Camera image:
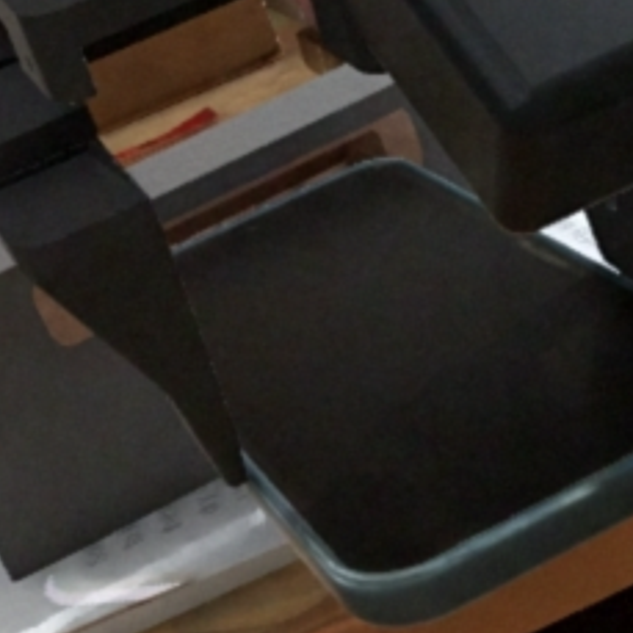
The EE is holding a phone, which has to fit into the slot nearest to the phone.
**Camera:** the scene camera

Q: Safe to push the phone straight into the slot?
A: No. Tilt the phone's rear end 2° up in the image, pivoting on its leading end. Then guide it straight in.
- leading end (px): (246, 234)
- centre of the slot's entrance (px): (235, 227)
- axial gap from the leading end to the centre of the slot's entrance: 9 mm
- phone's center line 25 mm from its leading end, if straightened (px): (280, 257)
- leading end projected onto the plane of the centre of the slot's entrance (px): (235, 226)
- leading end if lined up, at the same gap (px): (246, 235)
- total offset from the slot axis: 0 mm
